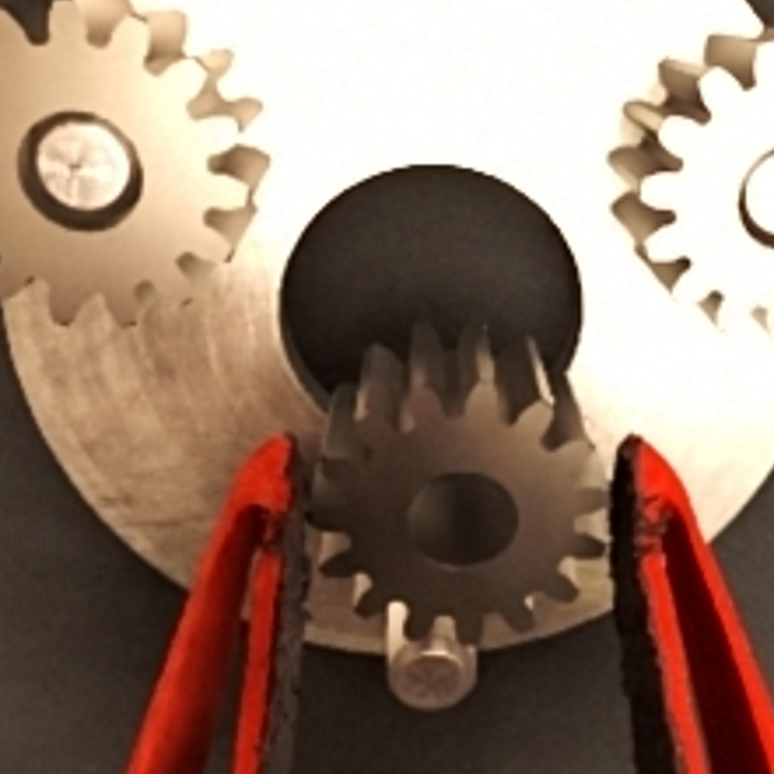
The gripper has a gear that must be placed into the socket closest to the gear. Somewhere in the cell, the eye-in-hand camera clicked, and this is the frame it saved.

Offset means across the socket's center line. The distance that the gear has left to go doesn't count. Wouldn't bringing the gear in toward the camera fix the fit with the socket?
Yes
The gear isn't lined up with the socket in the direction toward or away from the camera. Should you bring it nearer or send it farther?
Nearer
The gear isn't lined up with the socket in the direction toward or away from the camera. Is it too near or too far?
Too far
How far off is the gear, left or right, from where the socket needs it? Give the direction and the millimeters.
1.4 mm right
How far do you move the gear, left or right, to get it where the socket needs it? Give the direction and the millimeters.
1.4 mm left
